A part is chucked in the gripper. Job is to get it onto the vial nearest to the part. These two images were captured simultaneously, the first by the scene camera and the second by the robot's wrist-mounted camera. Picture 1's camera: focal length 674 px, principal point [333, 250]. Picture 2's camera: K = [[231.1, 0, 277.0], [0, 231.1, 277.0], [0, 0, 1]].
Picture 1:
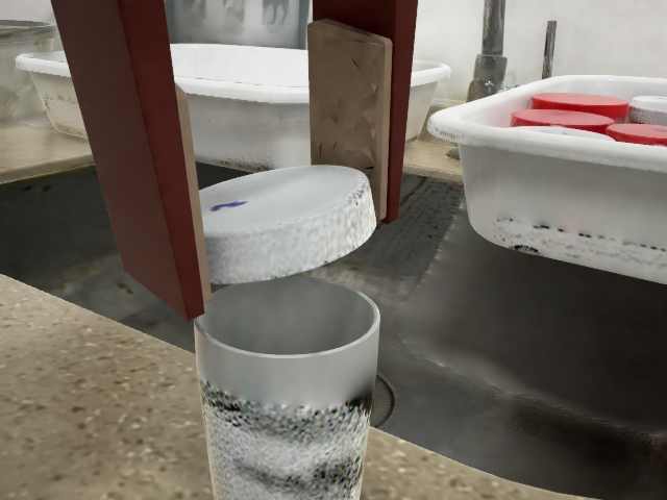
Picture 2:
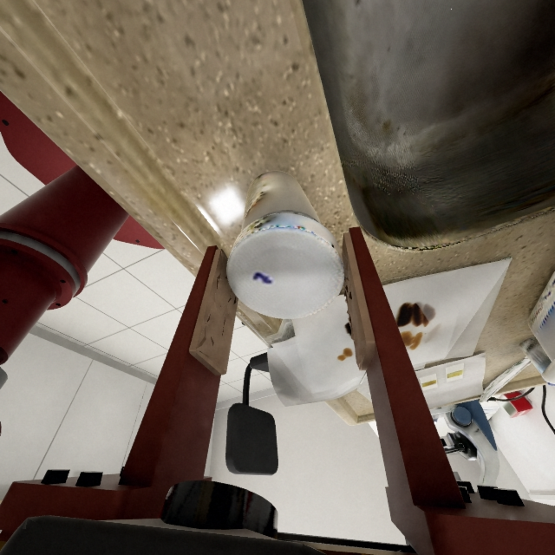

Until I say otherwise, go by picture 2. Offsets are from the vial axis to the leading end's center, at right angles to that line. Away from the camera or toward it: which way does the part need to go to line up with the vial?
away

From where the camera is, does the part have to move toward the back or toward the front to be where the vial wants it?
back

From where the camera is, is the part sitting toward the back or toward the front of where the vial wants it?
front

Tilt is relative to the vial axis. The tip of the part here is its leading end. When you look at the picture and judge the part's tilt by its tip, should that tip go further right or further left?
The tip should go further left.

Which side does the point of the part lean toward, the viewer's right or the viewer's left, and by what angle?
The viewer's right, 9°

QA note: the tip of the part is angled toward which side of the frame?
Right

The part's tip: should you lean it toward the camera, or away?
toward
